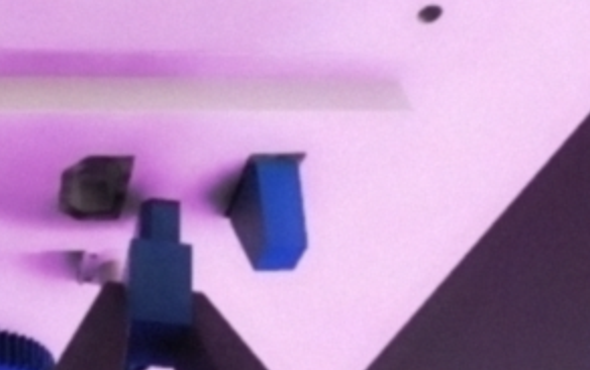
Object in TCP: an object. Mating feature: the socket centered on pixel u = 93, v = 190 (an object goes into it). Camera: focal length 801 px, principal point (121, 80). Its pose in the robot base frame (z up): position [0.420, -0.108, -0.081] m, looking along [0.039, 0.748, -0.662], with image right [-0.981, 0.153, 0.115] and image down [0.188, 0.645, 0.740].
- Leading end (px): (155, 219)
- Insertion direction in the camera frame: [-0.12, -0.74, 0.66]
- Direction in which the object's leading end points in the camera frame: [0.06, -0.76, 0.65]
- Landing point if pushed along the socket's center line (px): (151, 196)
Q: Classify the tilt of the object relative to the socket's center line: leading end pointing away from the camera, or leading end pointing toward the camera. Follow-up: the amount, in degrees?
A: 1 deg toward
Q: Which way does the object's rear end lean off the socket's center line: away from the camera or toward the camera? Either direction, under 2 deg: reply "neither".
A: neither
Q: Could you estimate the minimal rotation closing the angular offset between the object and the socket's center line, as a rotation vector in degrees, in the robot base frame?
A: [0, -10, 0]
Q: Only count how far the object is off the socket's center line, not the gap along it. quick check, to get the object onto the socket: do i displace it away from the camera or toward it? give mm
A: toward the camera, 5.6 mm
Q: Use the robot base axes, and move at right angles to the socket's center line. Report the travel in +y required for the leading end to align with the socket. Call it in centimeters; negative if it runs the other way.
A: -0.65
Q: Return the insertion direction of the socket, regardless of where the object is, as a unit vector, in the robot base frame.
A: [0.00, 0.00, -1.00]
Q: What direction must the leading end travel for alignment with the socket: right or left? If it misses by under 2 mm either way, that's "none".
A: Left
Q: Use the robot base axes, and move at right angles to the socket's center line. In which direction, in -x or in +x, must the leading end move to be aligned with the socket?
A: +x
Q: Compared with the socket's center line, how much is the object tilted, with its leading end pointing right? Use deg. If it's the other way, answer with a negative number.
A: 10
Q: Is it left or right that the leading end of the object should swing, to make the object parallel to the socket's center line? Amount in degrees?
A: 10 deg left
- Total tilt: 10 deg
